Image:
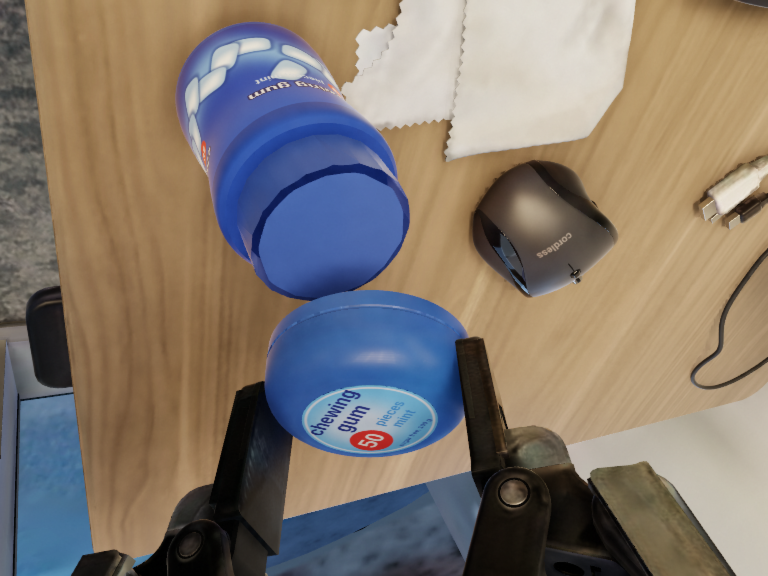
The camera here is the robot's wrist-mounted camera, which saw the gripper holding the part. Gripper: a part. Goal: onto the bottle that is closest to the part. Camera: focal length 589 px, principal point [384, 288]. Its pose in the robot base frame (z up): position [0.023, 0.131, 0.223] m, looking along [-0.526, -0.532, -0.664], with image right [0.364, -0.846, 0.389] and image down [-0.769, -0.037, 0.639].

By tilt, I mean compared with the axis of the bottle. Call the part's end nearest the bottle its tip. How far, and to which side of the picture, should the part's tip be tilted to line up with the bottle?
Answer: 22° to the left
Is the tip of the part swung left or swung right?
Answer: It's swung right.
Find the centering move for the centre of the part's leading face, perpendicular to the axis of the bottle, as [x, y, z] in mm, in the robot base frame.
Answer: [17.9, 7.3, 0.0]
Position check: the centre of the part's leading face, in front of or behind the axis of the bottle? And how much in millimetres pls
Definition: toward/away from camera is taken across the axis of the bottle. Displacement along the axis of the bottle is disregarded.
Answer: behind, 18.3 mm
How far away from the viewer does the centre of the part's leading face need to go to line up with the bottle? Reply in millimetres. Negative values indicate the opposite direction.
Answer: -18.3
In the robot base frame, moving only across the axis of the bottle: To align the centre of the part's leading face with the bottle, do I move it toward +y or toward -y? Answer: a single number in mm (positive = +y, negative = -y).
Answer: 7.3
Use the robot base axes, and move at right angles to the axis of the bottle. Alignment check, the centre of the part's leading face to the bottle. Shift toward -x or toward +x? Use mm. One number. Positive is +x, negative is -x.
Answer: 17.9
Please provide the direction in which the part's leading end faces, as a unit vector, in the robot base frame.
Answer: [0.20, -0.32, -0.92]
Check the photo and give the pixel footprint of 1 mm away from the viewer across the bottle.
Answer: 2.7
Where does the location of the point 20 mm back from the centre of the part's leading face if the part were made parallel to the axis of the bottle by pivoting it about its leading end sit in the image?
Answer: [400, 411]
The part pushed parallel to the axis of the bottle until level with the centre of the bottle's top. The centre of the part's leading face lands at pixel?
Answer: [337, 290]
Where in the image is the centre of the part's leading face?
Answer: [370, 354]
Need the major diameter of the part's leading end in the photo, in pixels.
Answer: 201 px
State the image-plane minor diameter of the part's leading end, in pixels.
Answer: 121 px
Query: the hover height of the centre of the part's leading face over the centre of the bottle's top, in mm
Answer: 26.8 mm
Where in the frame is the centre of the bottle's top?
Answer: [334, 240]
